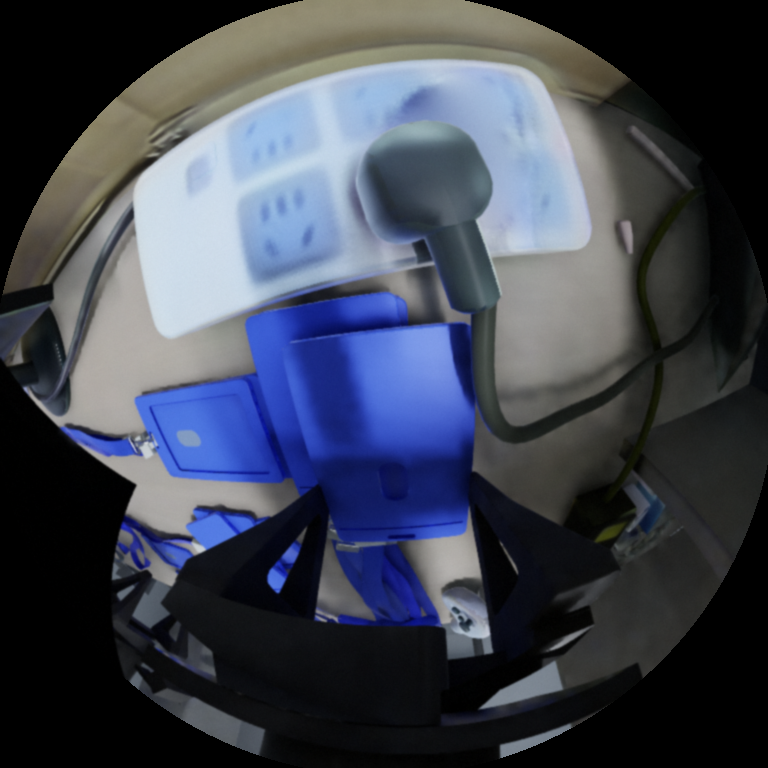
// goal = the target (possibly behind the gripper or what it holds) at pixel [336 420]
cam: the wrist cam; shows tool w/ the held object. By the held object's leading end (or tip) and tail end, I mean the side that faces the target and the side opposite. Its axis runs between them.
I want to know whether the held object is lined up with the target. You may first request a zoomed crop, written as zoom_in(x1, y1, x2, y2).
zoom_in(170, 150, 600, 580)
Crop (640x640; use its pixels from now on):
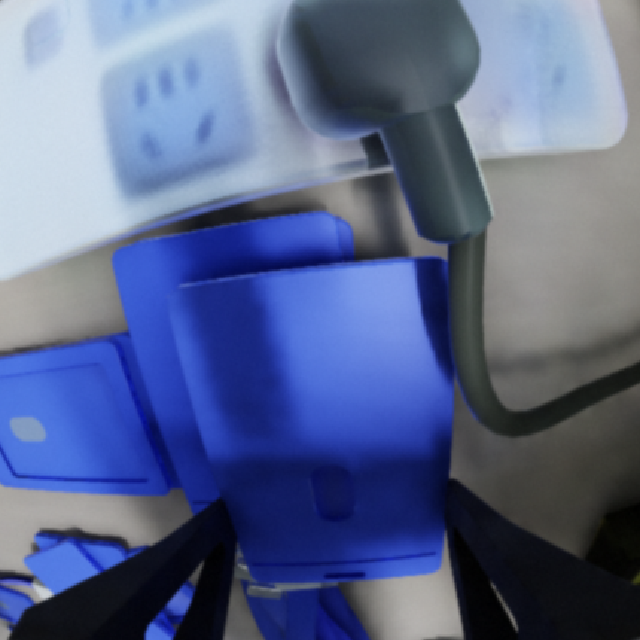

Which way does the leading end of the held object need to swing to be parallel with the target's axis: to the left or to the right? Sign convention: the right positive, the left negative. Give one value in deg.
-1

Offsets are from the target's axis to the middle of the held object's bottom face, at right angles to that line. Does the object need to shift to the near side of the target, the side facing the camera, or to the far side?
near

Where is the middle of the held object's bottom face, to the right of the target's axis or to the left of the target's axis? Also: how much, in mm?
Right, 27 mm

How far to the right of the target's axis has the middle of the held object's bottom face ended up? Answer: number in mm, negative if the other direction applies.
+27

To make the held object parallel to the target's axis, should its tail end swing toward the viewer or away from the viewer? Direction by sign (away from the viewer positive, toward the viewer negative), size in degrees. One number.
0

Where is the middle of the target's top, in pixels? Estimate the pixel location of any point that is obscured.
(247, 403)

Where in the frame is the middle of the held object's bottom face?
(329, 459)

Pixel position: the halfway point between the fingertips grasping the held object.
(335, 506)

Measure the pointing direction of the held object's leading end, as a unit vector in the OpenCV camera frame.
[0.05, -0.37, 0.93]

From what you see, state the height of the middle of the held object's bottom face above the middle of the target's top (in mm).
17 mm

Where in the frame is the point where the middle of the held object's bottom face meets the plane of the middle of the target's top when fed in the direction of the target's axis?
(330, 427)
